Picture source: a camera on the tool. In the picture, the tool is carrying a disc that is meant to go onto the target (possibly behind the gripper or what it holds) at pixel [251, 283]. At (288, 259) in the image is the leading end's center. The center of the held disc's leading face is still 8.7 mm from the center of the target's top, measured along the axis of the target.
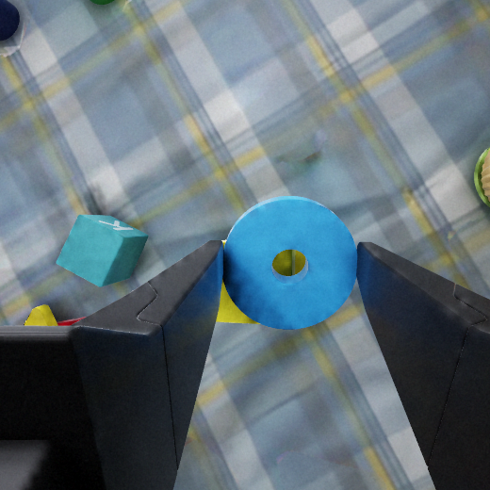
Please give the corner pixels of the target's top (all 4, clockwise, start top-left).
(213, 241), (293, 244), (291, 327), (209, 321)
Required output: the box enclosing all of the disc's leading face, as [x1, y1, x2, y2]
[223, 195, 351, 318]
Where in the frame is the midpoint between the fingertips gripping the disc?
(286, 256)
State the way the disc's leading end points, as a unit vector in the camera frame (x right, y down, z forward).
[-0.03, -0.18, 0.98]
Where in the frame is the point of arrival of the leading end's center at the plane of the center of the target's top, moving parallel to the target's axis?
(289, 256)
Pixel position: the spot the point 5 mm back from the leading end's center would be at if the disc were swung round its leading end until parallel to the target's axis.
(287, 260)
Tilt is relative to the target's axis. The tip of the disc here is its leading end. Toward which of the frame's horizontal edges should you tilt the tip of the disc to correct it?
Toward the bottom edge
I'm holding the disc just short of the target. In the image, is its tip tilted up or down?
Up
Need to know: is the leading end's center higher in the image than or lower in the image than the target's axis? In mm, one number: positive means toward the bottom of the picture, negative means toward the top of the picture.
-10.0
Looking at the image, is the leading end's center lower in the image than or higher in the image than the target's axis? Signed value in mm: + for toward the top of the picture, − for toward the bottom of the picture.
10.0
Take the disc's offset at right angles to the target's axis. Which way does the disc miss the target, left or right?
right
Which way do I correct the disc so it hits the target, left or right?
left
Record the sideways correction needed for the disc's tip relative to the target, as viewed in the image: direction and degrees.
Right, 8°
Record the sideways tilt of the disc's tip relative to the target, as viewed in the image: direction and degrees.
Left, 8°
